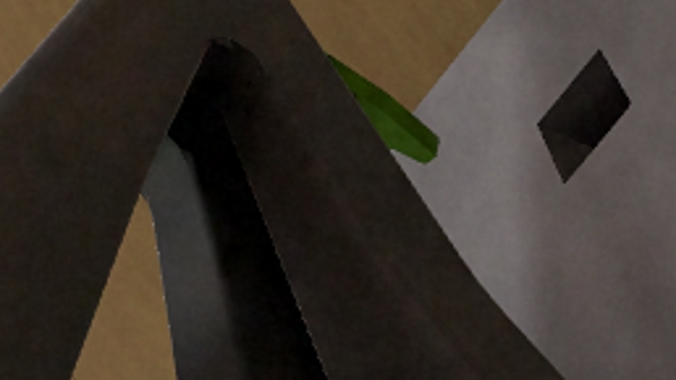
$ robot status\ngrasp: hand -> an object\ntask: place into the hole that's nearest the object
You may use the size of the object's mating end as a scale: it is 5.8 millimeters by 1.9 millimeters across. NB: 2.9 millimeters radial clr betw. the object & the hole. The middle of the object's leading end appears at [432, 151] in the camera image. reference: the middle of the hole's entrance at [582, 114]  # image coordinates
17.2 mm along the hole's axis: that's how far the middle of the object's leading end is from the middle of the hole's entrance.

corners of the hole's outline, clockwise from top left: [599, 48], [632, 104], [564, 185], [536, 124]
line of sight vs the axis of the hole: 46 deg
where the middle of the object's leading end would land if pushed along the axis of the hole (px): [558, 200]
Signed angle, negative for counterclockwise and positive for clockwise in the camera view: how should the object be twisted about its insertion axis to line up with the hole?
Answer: -24°
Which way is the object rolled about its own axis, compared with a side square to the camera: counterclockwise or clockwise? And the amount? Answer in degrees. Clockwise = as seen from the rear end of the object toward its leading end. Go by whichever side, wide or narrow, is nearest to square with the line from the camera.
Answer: counterclockwise, 34 deg
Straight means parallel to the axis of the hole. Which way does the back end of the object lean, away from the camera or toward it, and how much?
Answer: Away from the camera, 14 degrees.
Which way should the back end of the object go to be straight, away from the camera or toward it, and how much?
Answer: Toward the camera, 14 degrees.
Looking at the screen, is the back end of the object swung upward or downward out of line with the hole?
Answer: upward
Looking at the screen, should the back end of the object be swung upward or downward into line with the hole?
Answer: downward
